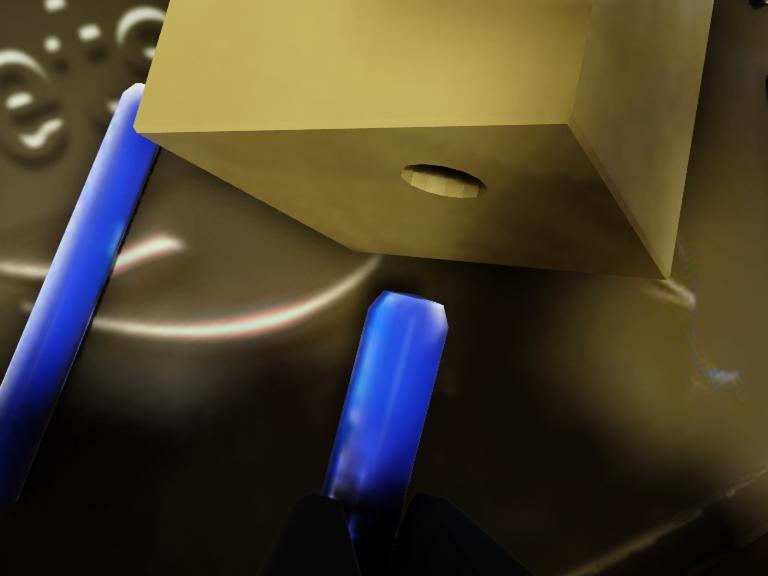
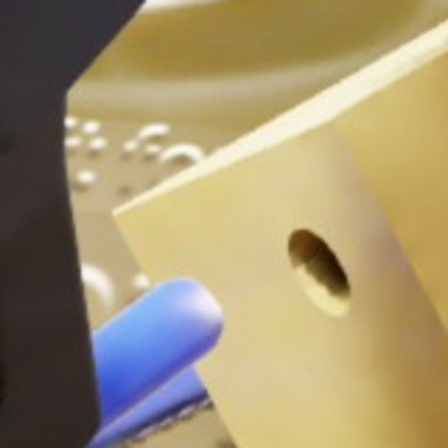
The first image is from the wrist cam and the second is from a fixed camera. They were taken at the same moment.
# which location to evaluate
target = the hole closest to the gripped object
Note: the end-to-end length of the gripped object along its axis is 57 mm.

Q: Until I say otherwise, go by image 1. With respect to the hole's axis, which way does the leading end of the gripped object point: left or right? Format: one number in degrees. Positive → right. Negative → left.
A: 2

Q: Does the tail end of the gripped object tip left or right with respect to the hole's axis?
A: left

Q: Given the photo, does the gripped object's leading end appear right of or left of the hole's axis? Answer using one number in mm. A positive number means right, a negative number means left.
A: -0.4

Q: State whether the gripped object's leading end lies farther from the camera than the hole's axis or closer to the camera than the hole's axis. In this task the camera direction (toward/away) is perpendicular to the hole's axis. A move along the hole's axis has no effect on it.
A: closer

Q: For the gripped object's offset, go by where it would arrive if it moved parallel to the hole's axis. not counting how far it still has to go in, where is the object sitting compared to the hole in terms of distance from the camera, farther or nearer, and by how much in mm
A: nearer, 2.9 mm

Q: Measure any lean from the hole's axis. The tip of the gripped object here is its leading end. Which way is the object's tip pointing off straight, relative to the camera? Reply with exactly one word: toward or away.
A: toward

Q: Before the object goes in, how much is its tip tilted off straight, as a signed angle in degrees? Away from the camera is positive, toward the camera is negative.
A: -9°
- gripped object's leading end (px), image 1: [414, 294]
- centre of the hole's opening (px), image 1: [443, 181]
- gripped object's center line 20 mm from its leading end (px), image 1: [356, 525]
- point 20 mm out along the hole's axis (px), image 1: [395, 400]
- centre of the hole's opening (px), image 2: [319, 272]
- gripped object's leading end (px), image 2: [206, 301]
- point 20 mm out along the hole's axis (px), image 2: [131, 381]
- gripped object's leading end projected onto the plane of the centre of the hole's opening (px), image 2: [310, 241]
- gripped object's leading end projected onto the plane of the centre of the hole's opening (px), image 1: [441, 170]

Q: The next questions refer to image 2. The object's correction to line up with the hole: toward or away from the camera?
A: Away

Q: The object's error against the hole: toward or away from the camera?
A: Toward

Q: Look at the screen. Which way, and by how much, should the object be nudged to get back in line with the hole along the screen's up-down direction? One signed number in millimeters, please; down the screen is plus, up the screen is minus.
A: +2.6 mm

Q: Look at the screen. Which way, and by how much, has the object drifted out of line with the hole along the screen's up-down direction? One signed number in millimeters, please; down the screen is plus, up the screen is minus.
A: -2.6 mm
